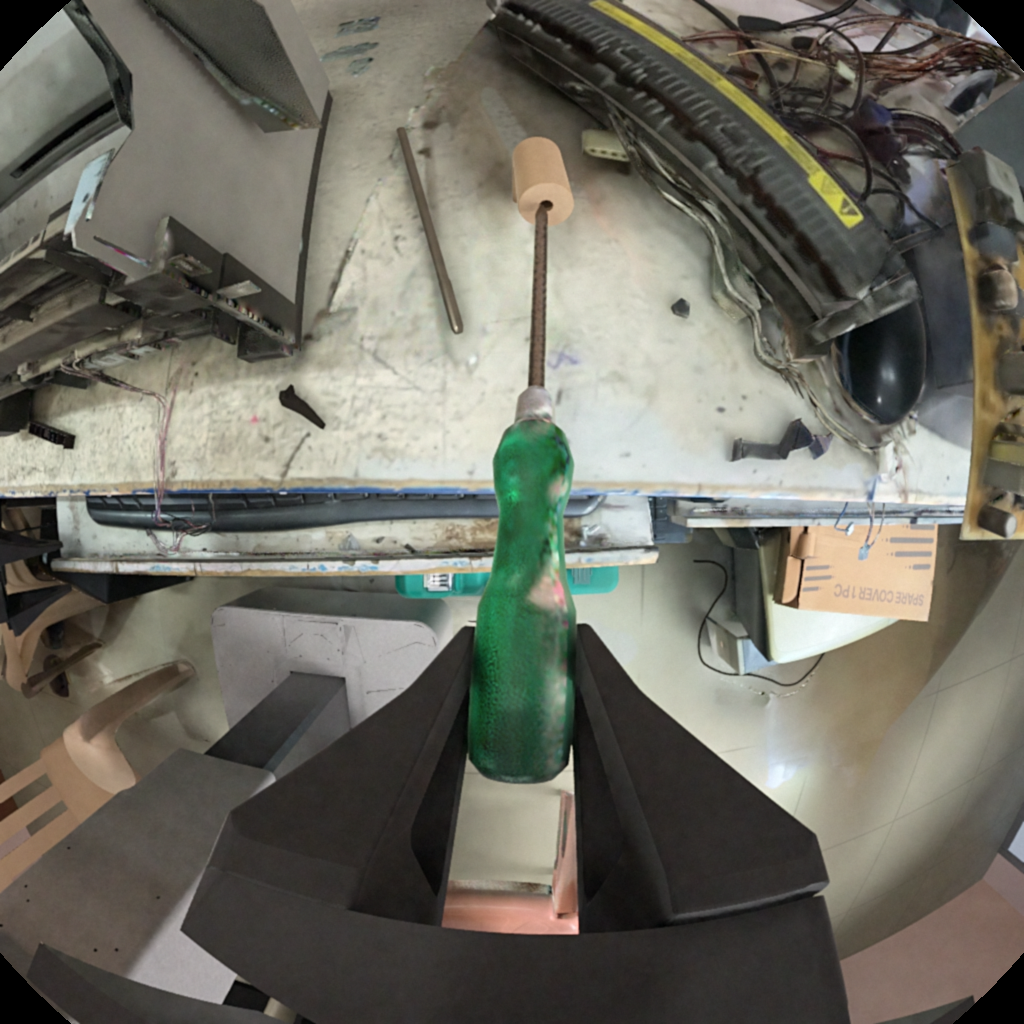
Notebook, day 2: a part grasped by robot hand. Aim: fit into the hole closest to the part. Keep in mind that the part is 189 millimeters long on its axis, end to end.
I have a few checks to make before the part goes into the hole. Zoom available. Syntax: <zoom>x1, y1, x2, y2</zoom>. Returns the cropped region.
<zoom>490, 170, 590, 270</zoom>
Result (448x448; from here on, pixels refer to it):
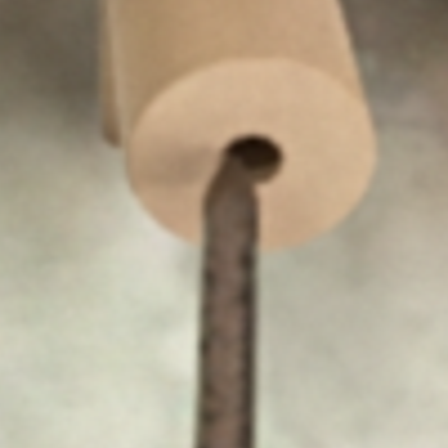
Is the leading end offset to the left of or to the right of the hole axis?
Left
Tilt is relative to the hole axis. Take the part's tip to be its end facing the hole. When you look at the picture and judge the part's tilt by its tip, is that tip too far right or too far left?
The tip is too far right.
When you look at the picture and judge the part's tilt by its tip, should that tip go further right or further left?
The tip should go further left.
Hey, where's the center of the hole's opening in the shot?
(251, 160)
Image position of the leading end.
(231, 161)
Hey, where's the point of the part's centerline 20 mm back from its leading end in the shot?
(228, 294)
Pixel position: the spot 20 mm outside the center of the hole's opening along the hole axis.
(274, 289)
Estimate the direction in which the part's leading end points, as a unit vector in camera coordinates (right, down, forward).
[0.05, -0.95, 0.31]
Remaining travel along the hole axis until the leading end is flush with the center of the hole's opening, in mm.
0.9 mm
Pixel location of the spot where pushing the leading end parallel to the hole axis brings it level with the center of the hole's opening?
(230, 156)
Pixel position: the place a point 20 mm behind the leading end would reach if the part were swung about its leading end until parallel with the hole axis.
(253, 291)
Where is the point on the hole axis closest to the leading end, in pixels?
(252, 165)
